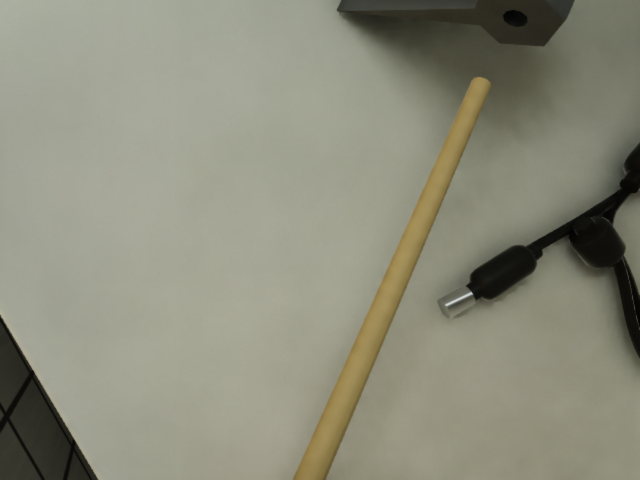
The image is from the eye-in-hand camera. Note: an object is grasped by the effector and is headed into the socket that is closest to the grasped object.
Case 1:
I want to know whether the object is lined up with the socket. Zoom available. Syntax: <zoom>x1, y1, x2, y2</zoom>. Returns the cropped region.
<zoom>350, 0, 640, 290</zoom>
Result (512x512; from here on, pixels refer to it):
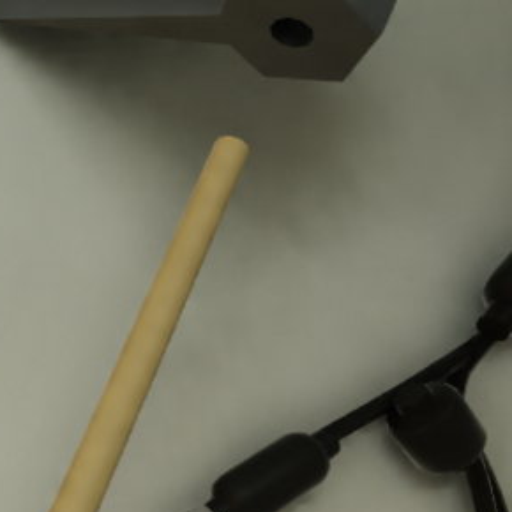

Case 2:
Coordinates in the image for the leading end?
(232, 147)

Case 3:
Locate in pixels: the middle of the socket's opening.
(291, 32)

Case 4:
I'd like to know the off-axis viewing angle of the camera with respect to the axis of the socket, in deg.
54.5 degrees

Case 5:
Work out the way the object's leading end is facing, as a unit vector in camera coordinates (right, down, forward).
[0.42, -0.88, 0.20]

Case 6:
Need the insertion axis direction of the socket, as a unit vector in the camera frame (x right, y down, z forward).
[0.42, -0.90, 0.11]

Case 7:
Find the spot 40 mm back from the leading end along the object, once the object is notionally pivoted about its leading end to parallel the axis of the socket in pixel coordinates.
(103, 437)

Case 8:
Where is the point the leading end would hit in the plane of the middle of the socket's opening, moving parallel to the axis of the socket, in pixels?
(281, 35)

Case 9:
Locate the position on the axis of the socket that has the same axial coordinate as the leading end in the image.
(242, 145)

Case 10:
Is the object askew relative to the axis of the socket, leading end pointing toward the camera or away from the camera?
Away

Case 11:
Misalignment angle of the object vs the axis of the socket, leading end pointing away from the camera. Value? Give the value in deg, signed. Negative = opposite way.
5.2

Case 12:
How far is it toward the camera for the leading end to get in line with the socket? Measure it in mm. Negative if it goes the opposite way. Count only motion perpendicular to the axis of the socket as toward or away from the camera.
1.2
